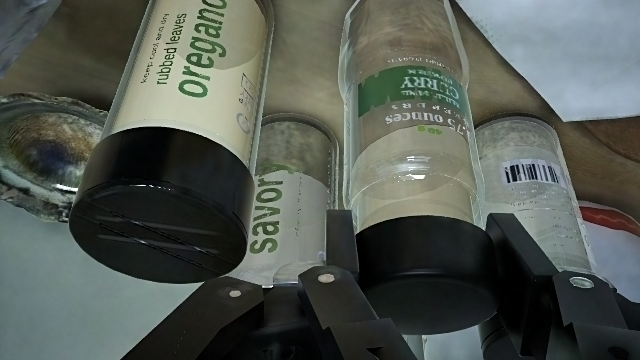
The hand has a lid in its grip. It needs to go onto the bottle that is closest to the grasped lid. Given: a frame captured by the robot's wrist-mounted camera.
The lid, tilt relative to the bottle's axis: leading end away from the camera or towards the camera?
towards
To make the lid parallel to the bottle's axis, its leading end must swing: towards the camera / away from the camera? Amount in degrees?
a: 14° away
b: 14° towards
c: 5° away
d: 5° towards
c
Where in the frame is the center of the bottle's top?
[416, 239]
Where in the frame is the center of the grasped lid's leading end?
[418, 252]
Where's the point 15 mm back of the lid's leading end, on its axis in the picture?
[422, 303]
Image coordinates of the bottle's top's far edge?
[419, 273]
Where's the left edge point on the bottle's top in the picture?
[350, 243]
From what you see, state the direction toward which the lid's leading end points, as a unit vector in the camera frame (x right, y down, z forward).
[0.03, -0.82, 0.57]
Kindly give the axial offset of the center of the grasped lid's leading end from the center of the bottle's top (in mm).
4.3 mm
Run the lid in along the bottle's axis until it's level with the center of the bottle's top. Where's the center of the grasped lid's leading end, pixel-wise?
[417, 239]
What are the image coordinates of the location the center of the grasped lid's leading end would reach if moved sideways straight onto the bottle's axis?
[417, 252]
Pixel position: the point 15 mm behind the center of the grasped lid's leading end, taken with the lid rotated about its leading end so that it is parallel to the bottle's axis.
[422, 301]
